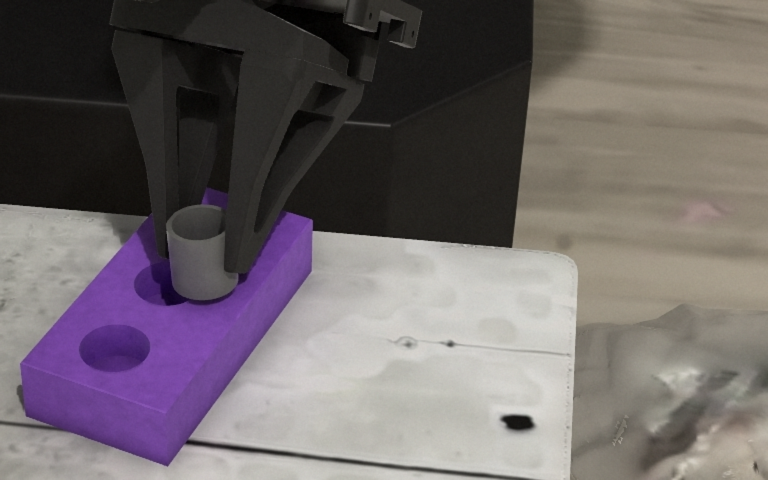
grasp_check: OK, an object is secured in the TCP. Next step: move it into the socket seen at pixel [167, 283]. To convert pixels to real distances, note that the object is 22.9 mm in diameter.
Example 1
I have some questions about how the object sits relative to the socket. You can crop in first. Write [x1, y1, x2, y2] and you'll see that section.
[110, 140, 360, 390]
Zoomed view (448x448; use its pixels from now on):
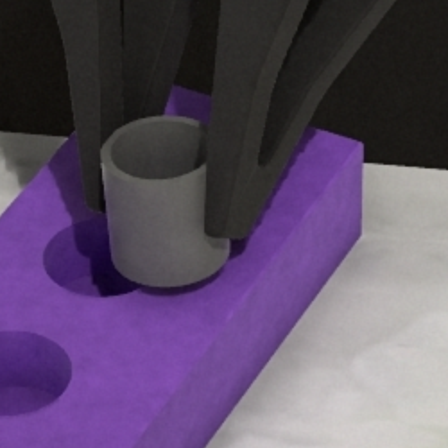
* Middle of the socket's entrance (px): (103, 257)
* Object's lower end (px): (170, 251)
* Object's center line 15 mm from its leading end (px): (164, 188)
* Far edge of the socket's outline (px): (103, 218)
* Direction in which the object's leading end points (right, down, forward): [0.02, 0.81, 0.58]
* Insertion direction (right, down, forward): [-0.04, 0.78, 0.63]
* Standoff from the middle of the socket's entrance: 3.2 mm
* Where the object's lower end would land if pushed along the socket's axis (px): (171, 263)

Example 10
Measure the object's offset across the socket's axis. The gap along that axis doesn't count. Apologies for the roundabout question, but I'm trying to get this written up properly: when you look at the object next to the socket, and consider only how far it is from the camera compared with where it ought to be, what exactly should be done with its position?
Move it farther from the camera

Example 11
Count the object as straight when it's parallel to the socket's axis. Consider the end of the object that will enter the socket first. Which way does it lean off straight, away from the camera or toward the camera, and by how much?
Toward the camera, 4°

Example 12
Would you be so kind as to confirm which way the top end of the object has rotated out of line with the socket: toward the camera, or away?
Away

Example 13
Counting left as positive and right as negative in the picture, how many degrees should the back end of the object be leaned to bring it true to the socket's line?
-3°

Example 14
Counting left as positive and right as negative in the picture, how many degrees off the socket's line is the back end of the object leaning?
3°
